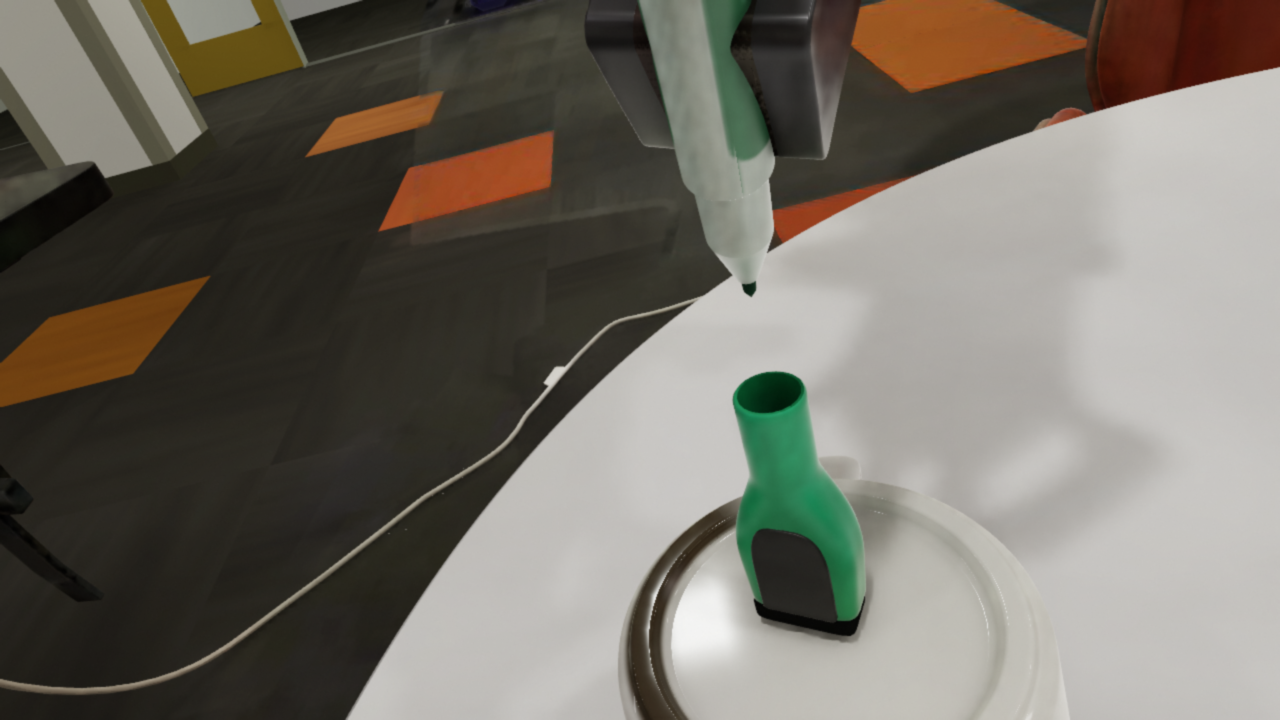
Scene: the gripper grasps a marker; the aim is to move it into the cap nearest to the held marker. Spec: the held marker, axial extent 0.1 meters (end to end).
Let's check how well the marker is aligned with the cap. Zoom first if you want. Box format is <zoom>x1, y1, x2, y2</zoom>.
<zoom>540, 140, 940, 540</zoom>
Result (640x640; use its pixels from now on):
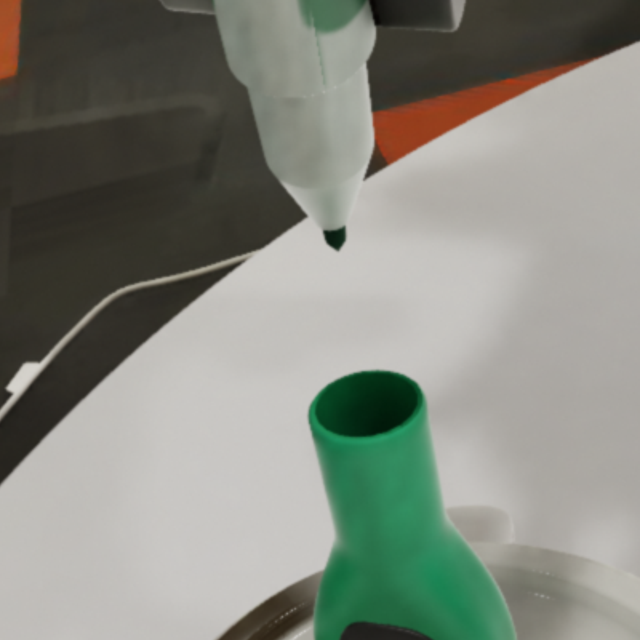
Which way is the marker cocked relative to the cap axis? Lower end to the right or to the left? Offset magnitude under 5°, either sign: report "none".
none
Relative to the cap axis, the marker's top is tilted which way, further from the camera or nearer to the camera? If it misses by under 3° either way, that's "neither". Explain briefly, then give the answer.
If it were straight, the marker would be seen about 59° from end-on
It's seen about 36° from end-on
Its top leans 59 - 36 = 23° nearer to the camera, so its lower end points further from the camera
=> nearer
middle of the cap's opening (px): (366, 404)
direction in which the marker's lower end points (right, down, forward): [0.22, 0.51, 0.83]
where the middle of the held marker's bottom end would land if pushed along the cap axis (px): (368, 400)
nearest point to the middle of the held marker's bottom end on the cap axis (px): (335, 255)
